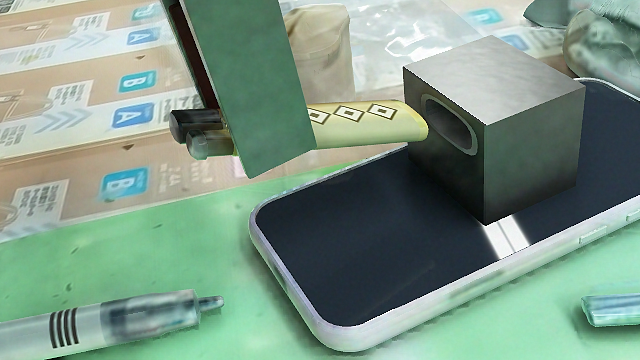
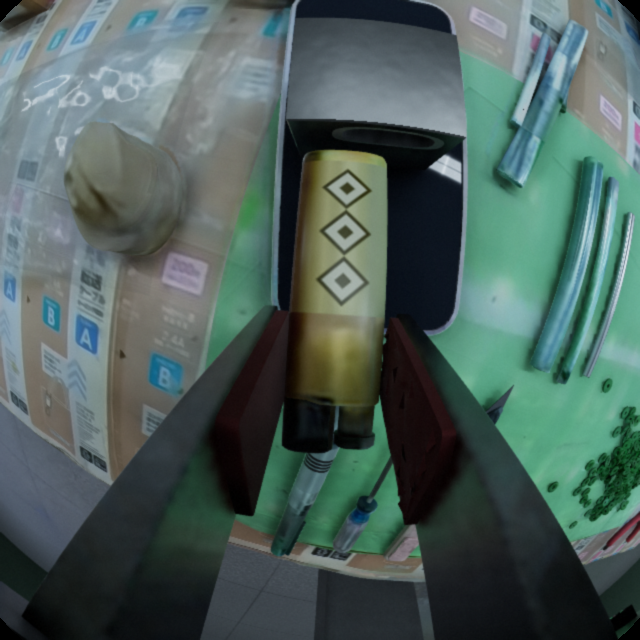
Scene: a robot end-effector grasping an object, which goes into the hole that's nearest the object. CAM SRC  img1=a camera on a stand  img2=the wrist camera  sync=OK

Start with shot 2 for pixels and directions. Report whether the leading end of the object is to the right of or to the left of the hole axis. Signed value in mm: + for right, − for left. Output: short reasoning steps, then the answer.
Leading end at [345, 157], hole at [388, 138]
Gap along the axis ≈ 6.7 mm
Pushed straight in, it lands at [345, 136]
Its miss has a component of 43.2 px left
Scale that way ≈ 3.45 px/mm
Offset = 43.2 / 3.45 = 12.5 mm
Answer: -12.5

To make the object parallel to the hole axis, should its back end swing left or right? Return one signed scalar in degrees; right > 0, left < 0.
-1

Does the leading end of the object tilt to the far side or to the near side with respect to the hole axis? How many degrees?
far side, 17 degrees

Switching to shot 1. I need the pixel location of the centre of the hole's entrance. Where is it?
[447, 123]

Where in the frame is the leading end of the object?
[410, 119]

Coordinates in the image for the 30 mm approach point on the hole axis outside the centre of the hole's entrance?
[368, 154]

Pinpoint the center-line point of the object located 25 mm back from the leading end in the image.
[346, 123]

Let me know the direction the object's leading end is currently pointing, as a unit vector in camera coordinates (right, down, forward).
[0.89, -0.10, 0.44]

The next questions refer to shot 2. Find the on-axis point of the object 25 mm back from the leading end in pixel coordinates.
[341, 235]

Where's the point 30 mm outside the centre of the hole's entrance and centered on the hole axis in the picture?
[385, 237]

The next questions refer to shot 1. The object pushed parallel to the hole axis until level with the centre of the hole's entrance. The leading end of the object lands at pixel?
[427, 112]

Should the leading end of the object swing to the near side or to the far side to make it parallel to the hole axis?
near side

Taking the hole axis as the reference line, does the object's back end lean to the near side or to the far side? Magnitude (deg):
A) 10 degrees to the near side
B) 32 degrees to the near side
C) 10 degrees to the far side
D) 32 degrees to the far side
A
